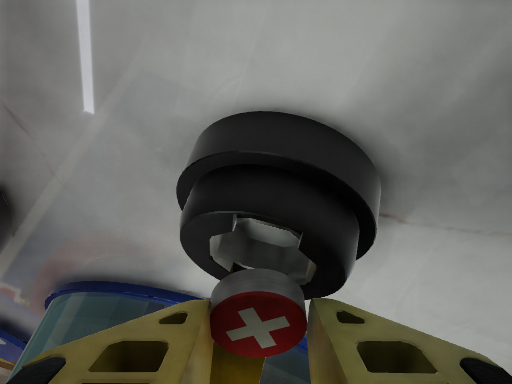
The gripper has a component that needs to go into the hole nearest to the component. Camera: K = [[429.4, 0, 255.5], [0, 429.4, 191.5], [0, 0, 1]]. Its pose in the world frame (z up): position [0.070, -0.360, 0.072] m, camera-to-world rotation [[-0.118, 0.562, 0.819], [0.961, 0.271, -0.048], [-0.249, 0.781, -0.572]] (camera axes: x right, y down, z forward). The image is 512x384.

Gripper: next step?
Swing the component's back end 12° to the left and 21° further from the camera, pivoting on its leading end. Shift the component 2 mm to the left and 5 mm nearer to the camera. Then push it straight in.
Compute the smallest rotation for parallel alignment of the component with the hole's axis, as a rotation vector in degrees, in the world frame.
[12, 21, 0]
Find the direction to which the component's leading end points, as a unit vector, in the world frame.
[0.35, -0.20, -0.92]
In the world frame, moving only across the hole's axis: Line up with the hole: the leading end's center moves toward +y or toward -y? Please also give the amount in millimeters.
2 mm -y
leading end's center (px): [257, 300]
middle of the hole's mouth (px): [261, 258]
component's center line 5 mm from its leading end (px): [257, 317]
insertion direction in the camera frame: [0.25, -0.78, 0.57]
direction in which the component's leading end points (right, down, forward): [0.00, -0.57, 0.82]
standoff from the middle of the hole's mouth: 8 mm
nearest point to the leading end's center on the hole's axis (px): [252, 290]
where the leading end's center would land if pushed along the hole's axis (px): [265, 269]
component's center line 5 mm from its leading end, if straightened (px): [252, 320]
